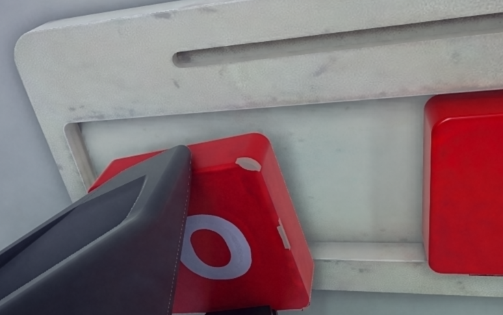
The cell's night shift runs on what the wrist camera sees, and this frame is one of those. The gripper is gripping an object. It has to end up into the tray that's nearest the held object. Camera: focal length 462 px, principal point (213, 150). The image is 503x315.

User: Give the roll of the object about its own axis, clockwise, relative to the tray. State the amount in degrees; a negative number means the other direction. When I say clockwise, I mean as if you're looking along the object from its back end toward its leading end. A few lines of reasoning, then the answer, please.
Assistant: Across its leading end, its midline runs from (140, 225) to (294, 205)
Matched to the tray, that would run from (135, 214) to (297, 216)
So it's rolled about 9° counterclockwise
So: -9

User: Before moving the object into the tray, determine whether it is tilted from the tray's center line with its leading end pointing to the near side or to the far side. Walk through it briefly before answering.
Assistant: If it were straight, the object would be seen about 41° from end-on
It's seen about 43° from end-on
Its back end leans 43 - 41 = 2° to the far side, so its leading end points to the near side
So: Near side

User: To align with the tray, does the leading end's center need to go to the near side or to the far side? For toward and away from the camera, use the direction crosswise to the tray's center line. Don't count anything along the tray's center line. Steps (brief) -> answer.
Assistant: Leading end at (211, 215), tray at (243, 190)
Gap along the axis ≈ 6.2 mm
Pushed straight in, it lands at (219, 196)
Its miss has a component of 14.0 px to the far side
Scale that way ≈ 4.05 px/mm
Offset = 14.0 / 4.05 = 3.5 mm
So: Near side

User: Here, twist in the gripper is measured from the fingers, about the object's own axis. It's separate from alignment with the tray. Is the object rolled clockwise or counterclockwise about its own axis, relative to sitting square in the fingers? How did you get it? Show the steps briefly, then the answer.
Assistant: Across its leading end, its midline runs from (140, 225) to (294, 205)
Square in the fingers, that would run from (144, 231) to (290, 197)
So it's rolled about 6° clockwise
So: Clockwise

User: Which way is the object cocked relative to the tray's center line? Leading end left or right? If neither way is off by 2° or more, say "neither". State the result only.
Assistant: neither

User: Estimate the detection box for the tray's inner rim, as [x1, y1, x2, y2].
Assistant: [60, 93, 443, 262]

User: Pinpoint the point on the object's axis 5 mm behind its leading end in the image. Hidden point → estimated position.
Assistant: (204, 233)

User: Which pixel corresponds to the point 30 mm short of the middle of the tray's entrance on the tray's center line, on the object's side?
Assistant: (202, 313)

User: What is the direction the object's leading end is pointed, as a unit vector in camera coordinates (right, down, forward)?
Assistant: [0.26, -0.52, 0.81]

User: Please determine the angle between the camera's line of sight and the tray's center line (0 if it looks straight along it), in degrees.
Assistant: 37°

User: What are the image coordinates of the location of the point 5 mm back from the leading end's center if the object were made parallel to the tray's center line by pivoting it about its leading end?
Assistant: (204, 233)

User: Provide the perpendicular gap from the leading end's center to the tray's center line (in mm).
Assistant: 5.3 mm
